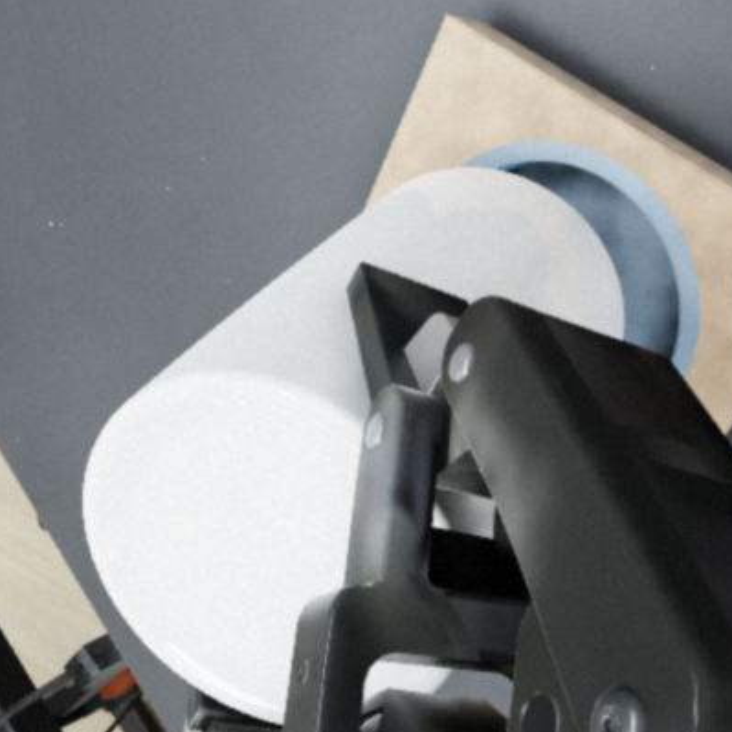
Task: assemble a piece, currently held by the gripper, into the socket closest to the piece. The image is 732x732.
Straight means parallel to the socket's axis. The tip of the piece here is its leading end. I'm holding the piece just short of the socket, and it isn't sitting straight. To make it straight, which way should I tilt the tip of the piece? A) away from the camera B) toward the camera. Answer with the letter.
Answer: B
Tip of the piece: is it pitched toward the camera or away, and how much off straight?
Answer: Away, 7°
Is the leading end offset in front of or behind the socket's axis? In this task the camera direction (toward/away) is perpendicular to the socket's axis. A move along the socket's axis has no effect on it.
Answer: Behind
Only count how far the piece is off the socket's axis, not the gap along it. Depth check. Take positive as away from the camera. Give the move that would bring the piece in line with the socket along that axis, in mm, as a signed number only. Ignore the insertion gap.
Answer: -9.8
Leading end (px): (478, 315)
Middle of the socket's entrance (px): (538, 309)
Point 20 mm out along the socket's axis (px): (509, 320)
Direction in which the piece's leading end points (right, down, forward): [0.26, -0.40, 0.88]
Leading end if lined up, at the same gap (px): (512, 319)
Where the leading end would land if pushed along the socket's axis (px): (505, 305)
